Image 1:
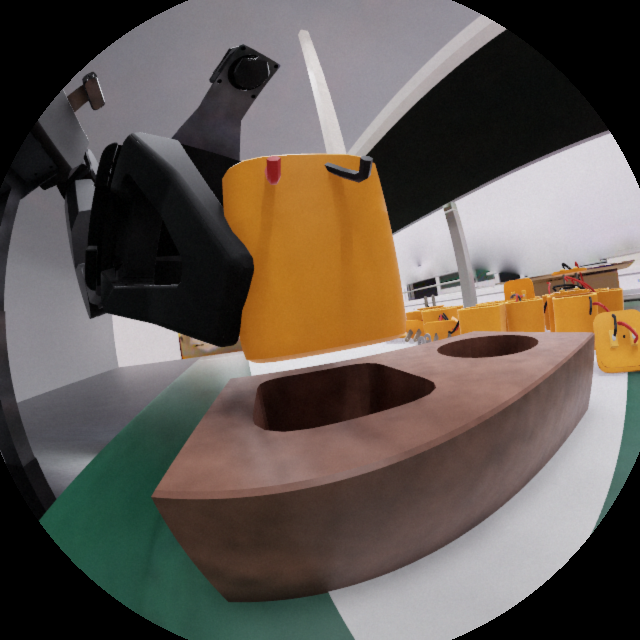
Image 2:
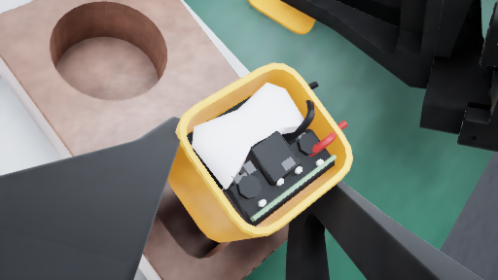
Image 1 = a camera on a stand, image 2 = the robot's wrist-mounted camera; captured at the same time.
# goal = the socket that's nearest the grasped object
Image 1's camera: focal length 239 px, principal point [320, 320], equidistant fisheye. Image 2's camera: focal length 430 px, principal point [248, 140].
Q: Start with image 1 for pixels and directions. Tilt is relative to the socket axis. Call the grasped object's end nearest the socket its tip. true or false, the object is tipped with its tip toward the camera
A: true

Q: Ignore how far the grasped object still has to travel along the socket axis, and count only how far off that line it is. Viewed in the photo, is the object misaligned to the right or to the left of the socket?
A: Left

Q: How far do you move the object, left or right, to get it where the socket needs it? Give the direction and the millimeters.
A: 1.7 mm right

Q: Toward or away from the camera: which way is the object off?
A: Toward the camera

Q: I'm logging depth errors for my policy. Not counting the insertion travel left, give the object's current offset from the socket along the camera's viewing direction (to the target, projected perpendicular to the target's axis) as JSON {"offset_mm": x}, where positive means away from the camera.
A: {"offset_mm": -2.4}

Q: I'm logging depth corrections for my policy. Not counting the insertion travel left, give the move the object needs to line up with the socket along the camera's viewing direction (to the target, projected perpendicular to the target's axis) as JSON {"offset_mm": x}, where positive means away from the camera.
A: {"offset_mm": 2.4}
